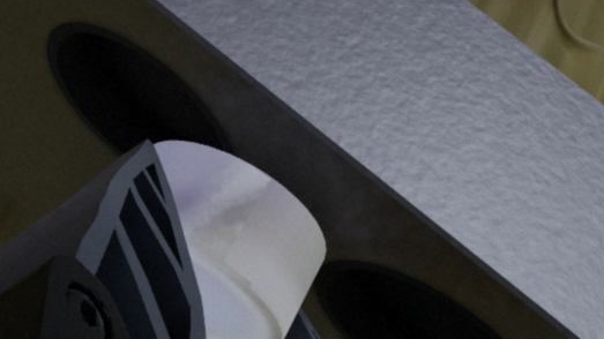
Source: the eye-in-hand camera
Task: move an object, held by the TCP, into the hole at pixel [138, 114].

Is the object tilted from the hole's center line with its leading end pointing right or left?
Left
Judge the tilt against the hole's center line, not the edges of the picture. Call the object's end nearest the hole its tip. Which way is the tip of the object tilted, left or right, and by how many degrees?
Left, 7 degrees
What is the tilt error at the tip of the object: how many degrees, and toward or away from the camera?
3° away from the camera
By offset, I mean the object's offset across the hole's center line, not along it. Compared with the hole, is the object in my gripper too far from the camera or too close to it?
It's too close to the camera.
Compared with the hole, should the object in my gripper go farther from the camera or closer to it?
It should go farther from the camera.
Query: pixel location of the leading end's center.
[232, 205]
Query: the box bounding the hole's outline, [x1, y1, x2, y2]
[56, 32, 226, 189]
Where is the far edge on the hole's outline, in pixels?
[116, 148]
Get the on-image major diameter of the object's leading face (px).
210
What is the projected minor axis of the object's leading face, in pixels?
90
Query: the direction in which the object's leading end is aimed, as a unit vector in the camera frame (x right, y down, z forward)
[0.49, -0.72, 0.49]
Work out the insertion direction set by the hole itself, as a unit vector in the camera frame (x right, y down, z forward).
[0.60, -0.67, 0.44]
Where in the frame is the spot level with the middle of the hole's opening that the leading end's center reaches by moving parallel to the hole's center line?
[255, 175]
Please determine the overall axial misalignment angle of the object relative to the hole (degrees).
7
